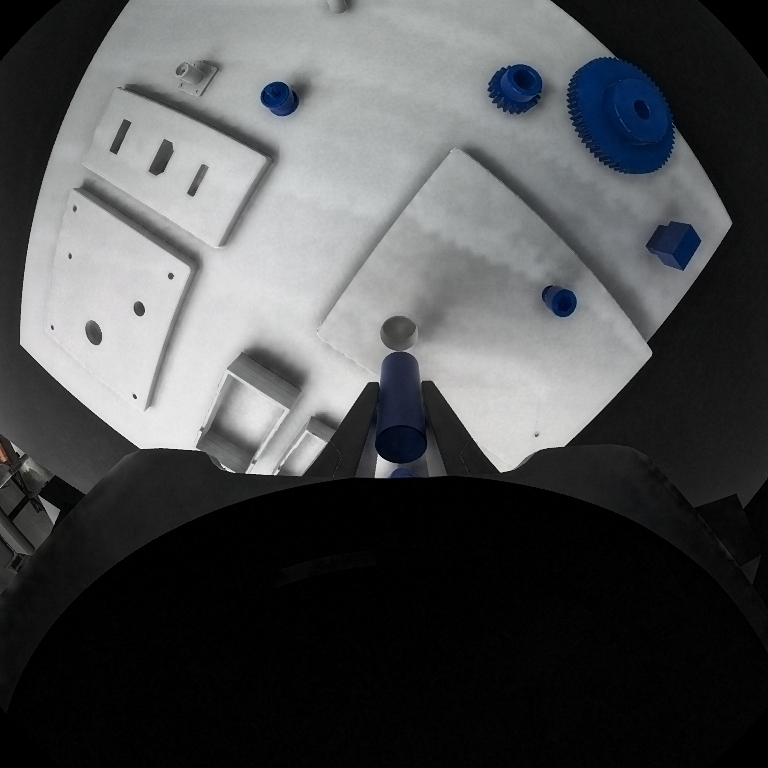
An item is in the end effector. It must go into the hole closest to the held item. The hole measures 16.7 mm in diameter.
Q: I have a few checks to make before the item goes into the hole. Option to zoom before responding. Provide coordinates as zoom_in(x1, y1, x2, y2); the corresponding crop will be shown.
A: zoom_in(280, 240, 500, 460)
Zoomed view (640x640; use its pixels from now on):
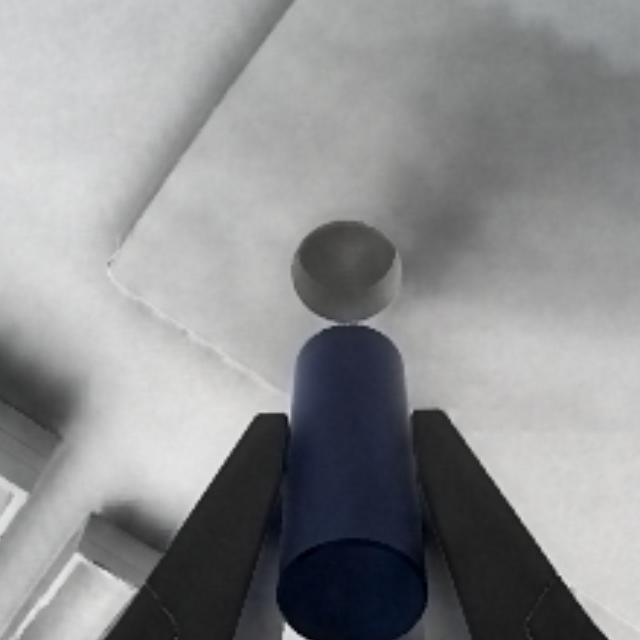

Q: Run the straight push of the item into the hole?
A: No. Swing the item's back end 4° toward the viewer, pivoting on its leading end. Move the item 9.8 mm toward the viewer. Then guide it straight in.

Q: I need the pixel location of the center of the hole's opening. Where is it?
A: (346, 272)

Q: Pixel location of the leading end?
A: (349, 371)

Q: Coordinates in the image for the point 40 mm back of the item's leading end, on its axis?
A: (351, 546)

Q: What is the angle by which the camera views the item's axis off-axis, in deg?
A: 29°

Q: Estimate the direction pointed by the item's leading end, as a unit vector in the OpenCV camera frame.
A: [0.03, -0.53, 0.85]

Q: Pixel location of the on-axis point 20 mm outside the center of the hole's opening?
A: (346, 321)

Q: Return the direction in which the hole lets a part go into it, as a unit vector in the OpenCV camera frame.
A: [0.04, -0.47, 0.88]

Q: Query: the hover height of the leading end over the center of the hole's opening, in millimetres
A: 15.4 mm

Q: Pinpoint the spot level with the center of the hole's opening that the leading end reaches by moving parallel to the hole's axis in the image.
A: (349, 330)

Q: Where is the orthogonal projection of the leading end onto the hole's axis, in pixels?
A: (346, 308)

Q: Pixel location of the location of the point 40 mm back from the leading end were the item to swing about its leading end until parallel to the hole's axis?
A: (349, 525)
